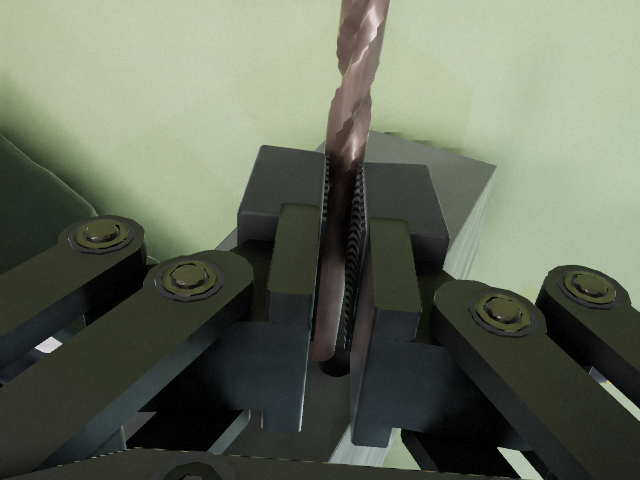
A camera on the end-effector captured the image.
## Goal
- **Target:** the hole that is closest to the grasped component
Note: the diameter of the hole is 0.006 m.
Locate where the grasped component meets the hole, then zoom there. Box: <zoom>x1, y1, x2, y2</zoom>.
<zoom>190, 190, 440, 440</zoom>
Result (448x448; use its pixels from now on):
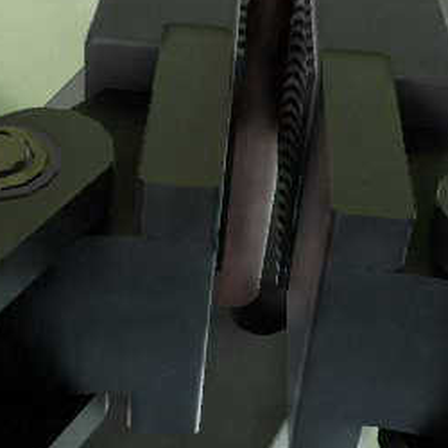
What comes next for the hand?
Tilt the grasped component's tail end 6° to the left and 8° toward the viewer, pivoting on its leading end. Shift the grasped component 3.0 mm to the right and 0.9 mm toward the viewer. Then guide it straight in.
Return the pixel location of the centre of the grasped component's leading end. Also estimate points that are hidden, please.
[229, 285]
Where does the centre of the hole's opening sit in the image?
[262, 306]
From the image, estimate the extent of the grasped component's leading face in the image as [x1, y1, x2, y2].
[200, 265, 258, 307]
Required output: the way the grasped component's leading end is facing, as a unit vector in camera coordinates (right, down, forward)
[-0.10, 0.82, 0.56]
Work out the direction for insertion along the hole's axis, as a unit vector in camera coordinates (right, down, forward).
[0.00, 0.74, 0.67]
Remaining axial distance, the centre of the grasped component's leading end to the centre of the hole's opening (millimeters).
1.8 mm
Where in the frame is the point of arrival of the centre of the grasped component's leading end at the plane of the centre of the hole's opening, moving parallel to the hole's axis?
[229, 297]
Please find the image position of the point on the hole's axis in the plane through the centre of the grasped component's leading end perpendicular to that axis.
[262, 294]
